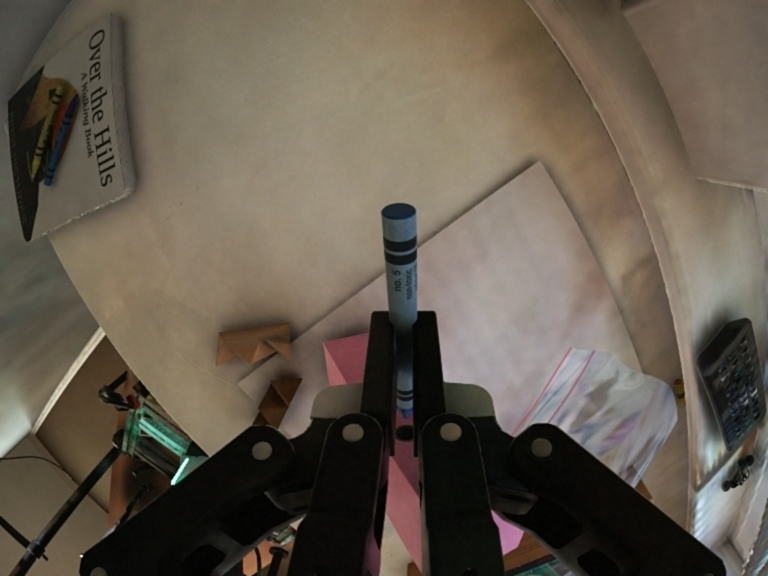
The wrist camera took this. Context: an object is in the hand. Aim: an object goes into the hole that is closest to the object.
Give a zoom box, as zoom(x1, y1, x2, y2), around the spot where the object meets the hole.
zoom(340, 340, 450, 450)
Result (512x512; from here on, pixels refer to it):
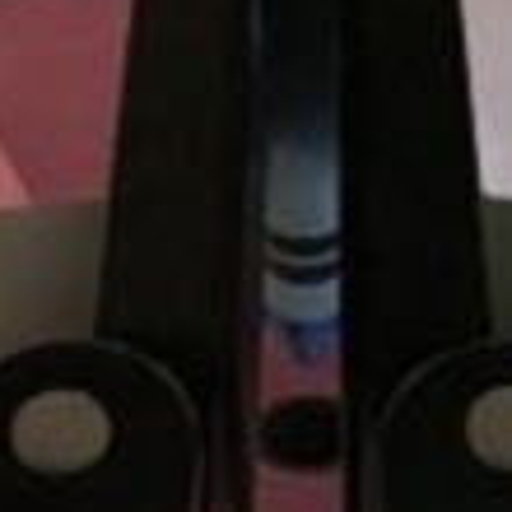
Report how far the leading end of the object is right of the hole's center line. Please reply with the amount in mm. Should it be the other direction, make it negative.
0.2
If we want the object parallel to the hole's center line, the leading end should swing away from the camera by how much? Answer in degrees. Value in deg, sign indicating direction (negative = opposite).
-21
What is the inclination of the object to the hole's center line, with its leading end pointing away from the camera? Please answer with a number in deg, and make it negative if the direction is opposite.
21
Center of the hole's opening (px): [309, 433]
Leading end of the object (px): [309, 356]
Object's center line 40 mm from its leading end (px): [300, 73]
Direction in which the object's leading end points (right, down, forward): [0.06, 0.77, 0.64]
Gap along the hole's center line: 9.4 mm
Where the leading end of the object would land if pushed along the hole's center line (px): [311, 434]
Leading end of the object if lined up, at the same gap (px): [307, 355]
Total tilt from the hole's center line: 21°
